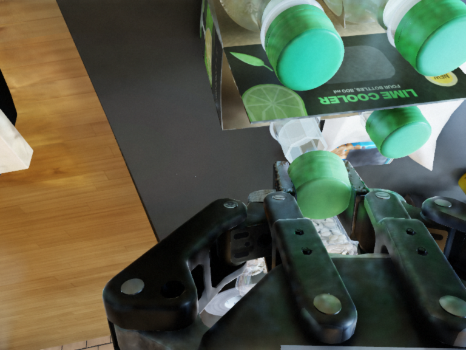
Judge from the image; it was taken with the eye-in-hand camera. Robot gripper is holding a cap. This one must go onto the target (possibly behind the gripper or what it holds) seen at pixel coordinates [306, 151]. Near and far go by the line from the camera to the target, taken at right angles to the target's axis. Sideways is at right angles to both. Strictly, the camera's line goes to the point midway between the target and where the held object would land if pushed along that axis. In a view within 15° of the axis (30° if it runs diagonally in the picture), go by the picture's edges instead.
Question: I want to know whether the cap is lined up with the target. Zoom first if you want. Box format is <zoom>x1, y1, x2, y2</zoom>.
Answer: <zoom>240, 80, 370, 210</zoom>
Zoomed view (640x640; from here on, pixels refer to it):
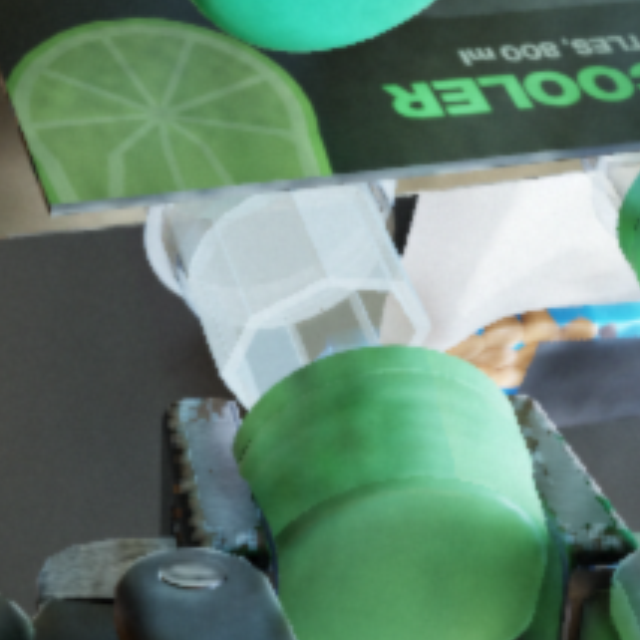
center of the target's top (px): (326, 350)
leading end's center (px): (372, 456)
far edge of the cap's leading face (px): (407, 551)
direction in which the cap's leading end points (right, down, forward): [0.03, -0.66, 0.75]
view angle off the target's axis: 51.1 degrees
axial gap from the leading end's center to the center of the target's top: 13.9 mm
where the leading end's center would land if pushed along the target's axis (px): (326, 347)
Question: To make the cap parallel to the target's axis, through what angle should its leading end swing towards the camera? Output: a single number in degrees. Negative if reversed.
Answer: 13.1
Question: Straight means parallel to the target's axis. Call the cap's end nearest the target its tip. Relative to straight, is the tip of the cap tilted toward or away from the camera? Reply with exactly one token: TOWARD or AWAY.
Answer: AWAY
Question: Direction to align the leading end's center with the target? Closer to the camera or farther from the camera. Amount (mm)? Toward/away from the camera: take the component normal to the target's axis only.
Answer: 0.5 mm farther
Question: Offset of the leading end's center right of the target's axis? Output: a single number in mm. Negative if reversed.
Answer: 0.2
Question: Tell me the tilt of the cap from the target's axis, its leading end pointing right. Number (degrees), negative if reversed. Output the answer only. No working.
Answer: 6.6
